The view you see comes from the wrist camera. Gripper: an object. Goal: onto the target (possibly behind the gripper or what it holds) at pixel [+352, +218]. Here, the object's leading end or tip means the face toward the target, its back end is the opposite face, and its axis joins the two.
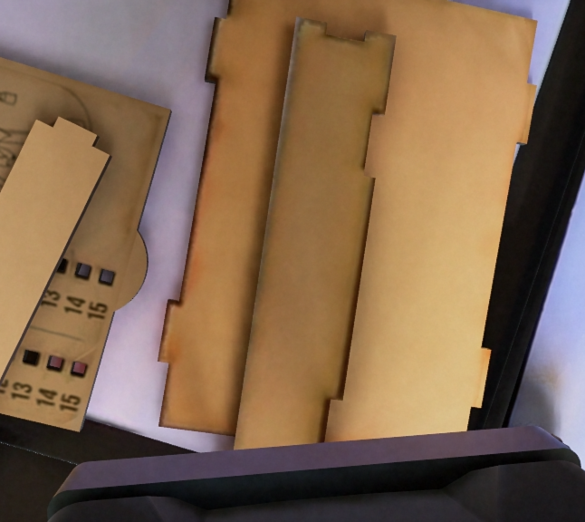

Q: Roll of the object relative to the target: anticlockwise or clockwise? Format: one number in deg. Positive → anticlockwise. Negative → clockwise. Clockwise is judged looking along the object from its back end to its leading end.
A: 1

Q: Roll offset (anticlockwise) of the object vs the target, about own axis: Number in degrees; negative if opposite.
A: 1

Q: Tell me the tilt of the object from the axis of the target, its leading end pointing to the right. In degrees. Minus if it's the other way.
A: 1

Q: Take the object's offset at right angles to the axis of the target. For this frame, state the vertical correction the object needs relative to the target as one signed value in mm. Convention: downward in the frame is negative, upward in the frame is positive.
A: +18.0 mm

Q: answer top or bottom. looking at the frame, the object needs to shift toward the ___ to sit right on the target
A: top
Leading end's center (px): [303, 288]
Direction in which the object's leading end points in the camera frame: [-0.09, -0.02, 1.00]
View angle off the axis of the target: 10 deg

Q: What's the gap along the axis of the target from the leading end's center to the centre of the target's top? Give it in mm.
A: Hard to tell when looking along the axis: probably 0 to 6 mm. A side view would settle it.
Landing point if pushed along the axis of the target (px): [302, 287]
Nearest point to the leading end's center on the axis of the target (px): [354, 218]
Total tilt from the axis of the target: 2 deg
